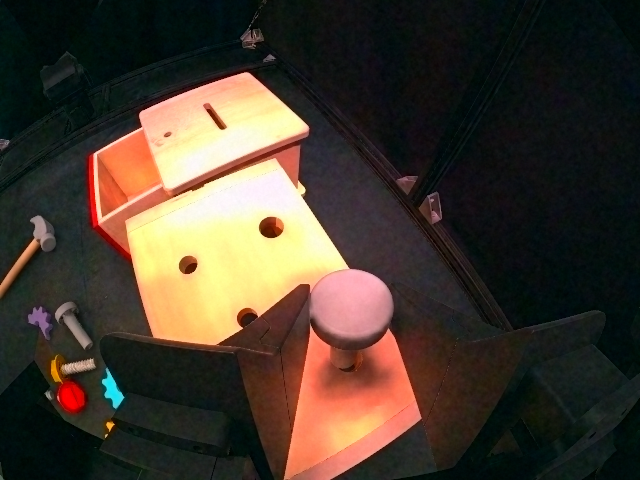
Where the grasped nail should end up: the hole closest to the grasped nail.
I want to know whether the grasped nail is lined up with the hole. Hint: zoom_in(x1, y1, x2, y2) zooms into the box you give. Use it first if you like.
zoom_in(300, 300, 400, 400)
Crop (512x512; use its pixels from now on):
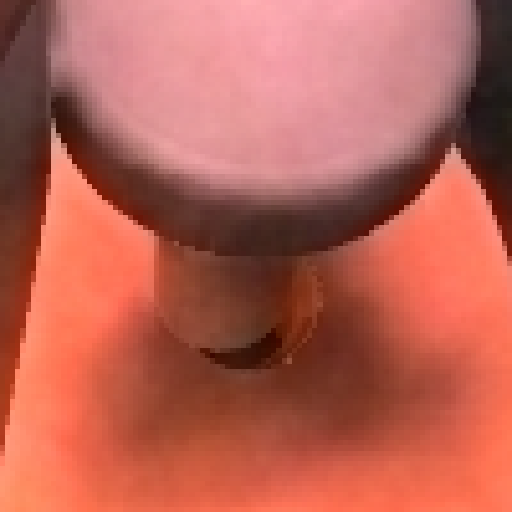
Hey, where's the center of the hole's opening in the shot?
x=250, y=299
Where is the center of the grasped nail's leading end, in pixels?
x=219, y=291
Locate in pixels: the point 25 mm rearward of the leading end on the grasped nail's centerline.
x=237, y=185
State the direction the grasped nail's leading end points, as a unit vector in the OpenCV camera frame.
[0.00, 0.73, 0.68]
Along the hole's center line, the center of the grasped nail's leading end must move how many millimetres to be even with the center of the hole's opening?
Hard to tell from nearly end-on: about 0 to 10 mm. A look from the side would settle it.
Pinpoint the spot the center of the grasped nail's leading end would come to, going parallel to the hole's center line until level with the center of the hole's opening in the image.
x=211, y=294
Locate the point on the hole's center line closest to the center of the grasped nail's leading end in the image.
x=259, y=295
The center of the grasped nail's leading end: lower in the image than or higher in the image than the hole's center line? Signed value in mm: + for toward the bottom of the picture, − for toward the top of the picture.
-1
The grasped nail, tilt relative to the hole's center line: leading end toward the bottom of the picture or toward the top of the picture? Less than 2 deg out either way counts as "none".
Down
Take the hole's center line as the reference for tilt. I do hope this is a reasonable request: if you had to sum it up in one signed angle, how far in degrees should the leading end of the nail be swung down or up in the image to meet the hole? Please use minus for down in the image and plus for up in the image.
+18°
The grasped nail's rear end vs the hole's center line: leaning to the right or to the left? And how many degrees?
Left, 6 deg
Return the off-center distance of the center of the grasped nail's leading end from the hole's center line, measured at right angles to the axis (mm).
4 mm
